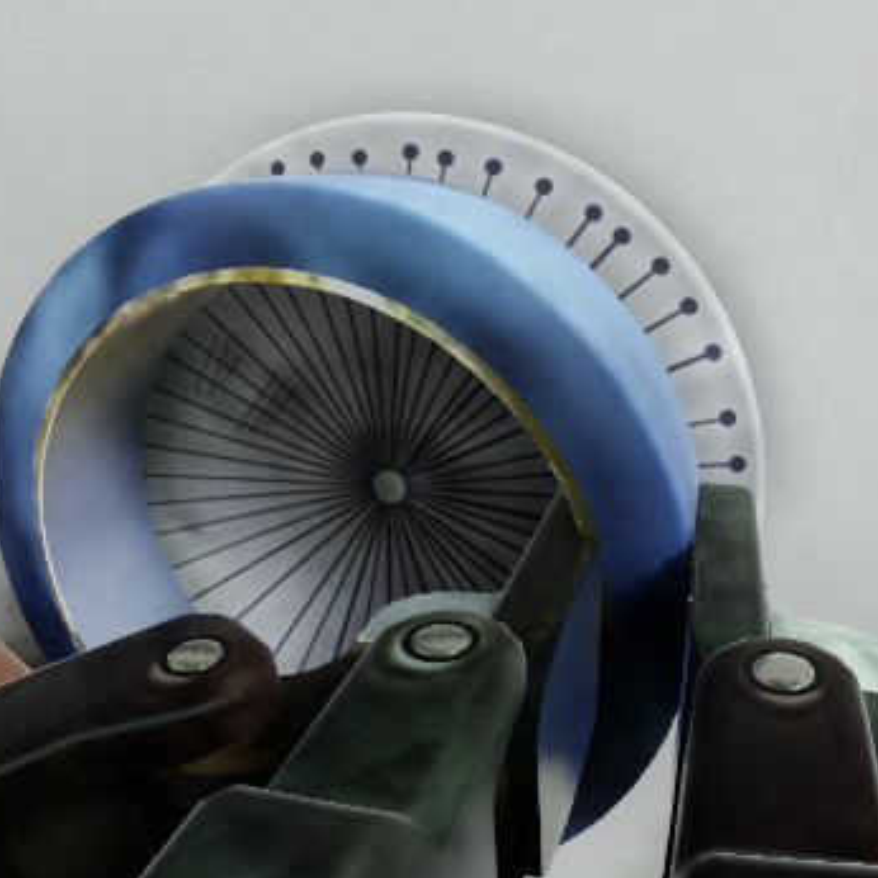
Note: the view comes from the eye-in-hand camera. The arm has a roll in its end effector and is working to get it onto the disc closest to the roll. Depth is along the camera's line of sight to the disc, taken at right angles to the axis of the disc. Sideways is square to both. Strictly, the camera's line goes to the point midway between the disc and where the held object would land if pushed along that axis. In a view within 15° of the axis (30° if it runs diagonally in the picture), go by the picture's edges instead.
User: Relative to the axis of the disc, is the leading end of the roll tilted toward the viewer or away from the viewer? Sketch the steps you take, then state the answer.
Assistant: If it were straight, the roll would be seen about 32° from end-on
It's seen about 34° from end-on
Its rear end leans 34 - 32 = 2° away from the viewer, so its leading end points toward the viewer
Final answer: toward

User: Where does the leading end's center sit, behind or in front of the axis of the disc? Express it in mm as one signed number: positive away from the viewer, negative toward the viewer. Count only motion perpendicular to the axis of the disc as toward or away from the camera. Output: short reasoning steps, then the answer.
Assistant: Leading end at (356, 516), disc at (387, 488)
Gap along the axis ≈ 3.3 mm
Pushed straight on, it lands at (365, 508)
Its miss has a component of 30.0 px away from the viewer
Scale that way ≈ 6.08 px/mm
Offset = 30.0 / 6.08 = 4.9 mm
Final answer: 4.9

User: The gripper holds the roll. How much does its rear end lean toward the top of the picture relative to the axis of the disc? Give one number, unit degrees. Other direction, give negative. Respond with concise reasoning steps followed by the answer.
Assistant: Leading end at (356, 516)
20 mm back along its center line: (293, 584)
If it were straight, that would be at (291, 576)
The difference has a component of 7.7 px toward the bottom of the picture
At about 8.26 px/mm, that's 7.7 / 8.26 = 0.9 mm
Its rear end leans asin(0.9 / 20) = 3° that way, so its leading end points toward the top of the picture
Final answer: -3
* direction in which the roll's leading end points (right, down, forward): [0.29, -0.48, 0.83]
